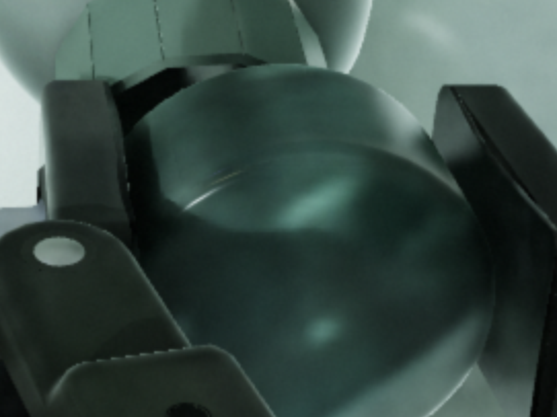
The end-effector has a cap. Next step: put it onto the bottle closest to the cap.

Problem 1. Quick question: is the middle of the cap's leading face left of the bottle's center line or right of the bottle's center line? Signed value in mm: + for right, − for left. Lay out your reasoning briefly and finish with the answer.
Leading end at (268, 207), bottle at (203, 173)
Gap along the axis ≈ 5.7 mm
Pushed straight on, it lands at (261, 175)
Its miss has a component of 56.5 px right
Scale that way ≈ 8.93 px/mm
Offset = 56.5 / 8.93 = 6.3 mm
=> 6.3
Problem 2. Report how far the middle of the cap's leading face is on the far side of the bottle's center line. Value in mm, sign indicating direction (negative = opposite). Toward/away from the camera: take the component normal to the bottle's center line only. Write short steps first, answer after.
Leading end at (268, 207), bottle at (203, 173)
Gap along the axis ≈ 5.7 mm
Pushed straight on, it lands at (261, 175)
Its miss has a component of 13.2 px away from the camera
Scale that way ≈ 6.97 px/mm
Offset = 13.2 / 6.97 = 1.9 mm
=> 1.9
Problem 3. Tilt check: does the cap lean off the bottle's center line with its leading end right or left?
Left
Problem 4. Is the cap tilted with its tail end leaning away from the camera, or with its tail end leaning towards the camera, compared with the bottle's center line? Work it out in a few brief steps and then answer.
If it were straight, the cap would be seen about 40° from end-on
It's seen about 30° from end-on
Its tail end leans 40 - 30 = 10° towards the camera, so its leading end points away from the camera
=> Towards
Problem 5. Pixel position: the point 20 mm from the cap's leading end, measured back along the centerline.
(304, 303)
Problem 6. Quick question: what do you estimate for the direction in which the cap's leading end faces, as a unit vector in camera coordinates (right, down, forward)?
[-0.02, -0.38, 0.92]
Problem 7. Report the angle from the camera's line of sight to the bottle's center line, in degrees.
38°
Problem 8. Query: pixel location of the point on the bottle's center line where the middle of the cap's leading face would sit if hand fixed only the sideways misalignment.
(208, 205)
